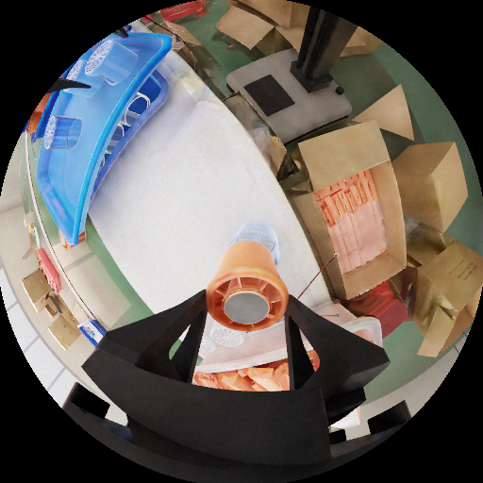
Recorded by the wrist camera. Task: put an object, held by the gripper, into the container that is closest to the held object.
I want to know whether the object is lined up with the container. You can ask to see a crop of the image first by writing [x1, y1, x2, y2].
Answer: [200, 220, 320, 340]
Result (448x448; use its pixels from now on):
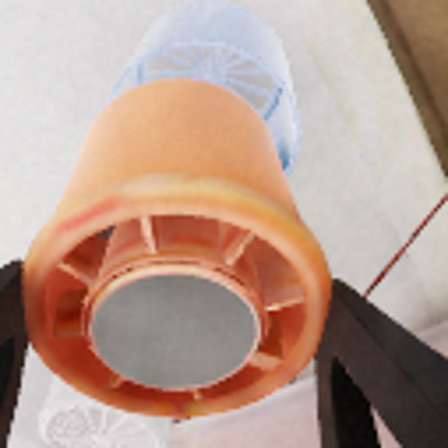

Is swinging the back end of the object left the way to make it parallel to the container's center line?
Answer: yes

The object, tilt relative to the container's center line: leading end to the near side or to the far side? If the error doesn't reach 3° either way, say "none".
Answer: none

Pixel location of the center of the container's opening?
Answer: (200, 136)

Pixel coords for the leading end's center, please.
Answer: (178, 168)

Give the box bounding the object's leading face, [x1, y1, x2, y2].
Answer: [81, 77, 276, 246]

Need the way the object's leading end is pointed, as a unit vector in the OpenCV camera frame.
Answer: [0.04, -0.38, 0.93]

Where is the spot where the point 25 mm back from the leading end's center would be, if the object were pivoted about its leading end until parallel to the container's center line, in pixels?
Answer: (166, 222)

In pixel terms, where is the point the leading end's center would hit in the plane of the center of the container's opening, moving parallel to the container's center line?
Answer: (186, 134)
